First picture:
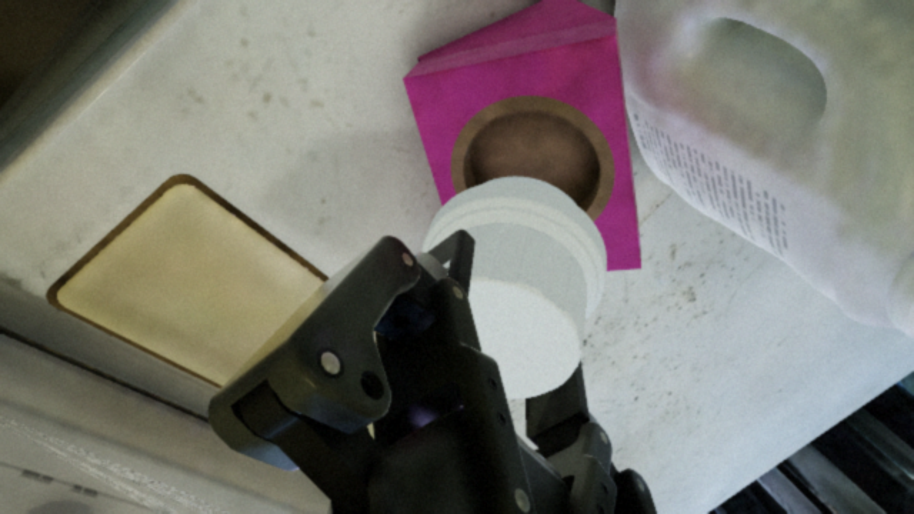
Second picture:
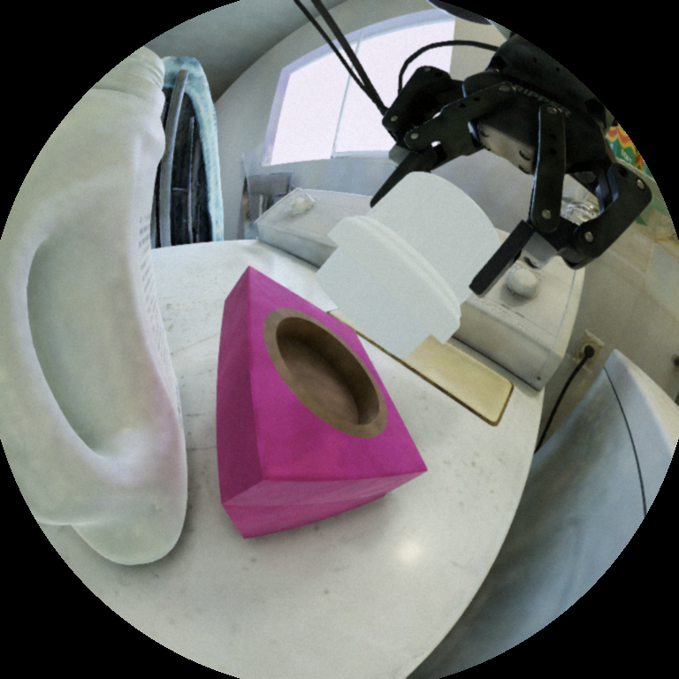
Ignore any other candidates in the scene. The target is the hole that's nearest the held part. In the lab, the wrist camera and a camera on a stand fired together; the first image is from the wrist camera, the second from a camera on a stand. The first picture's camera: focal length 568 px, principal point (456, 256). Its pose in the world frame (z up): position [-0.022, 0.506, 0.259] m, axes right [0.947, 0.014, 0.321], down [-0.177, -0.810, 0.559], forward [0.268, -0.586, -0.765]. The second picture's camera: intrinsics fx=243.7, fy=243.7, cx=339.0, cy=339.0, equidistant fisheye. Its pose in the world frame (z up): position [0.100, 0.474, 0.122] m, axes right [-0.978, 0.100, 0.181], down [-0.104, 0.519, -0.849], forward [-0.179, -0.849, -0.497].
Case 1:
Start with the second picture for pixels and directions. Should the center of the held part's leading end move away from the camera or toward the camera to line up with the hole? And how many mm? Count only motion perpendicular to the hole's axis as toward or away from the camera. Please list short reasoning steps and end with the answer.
The second picture: leading end at (362, 313), hole at (332, 366)
The first picture: leading end at (519, 235), hole at (529, 175)
Let g be the gap along the axis, d the offset away from the second picture's camera, and s the offset downward in the second picture
s ≈ -7.8 mm
In the second picture it looks 26.9 mm out along the axis: 0.91 g + 0.41 d + 0.02 s = 26.9
In the first picture it looks 25.5 mm out along the axis: 0.47 g + 0.84 d - 0.28 s = 25.5
Solving: g = 23.0 mm, d = 14.9 mm
=> Toward, 14.9 mm

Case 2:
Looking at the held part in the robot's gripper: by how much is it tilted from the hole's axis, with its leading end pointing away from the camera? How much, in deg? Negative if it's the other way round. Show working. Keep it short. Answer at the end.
If it were straight, the held part would be seen about 79° from end-on
It's seen about 81° from end-on
Its back end leans 81 - 79 = 2° away from the camera, so its leading end points toward the camera
=> -2

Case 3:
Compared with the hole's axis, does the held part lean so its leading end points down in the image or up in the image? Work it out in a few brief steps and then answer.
Leading end at (362, 313)
50 mm back along its center line: (434, 237)
If it were straight, that would be at (437, 240)
The difference has a component of 4.1 px up in the image
At about 2.18 px/mm, that's 4.1 / 2.18 = 1.9 mm
Its back end leans asin(1.9 / 50) = 2° that way, so its leading end points down in the image
=> Down
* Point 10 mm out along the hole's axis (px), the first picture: (526, 186)
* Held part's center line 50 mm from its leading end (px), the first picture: (501, 315)
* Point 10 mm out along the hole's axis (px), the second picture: (348, 351)
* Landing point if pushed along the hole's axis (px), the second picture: (330, 345)
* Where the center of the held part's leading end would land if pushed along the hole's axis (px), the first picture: (526, 208)

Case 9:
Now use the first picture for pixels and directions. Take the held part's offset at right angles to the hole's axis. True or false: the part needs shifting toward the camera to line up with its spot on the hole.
True

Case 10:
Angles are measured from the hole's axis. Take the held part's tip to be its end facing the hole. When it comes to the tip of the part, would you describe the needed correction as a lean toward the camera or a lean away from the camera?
Away
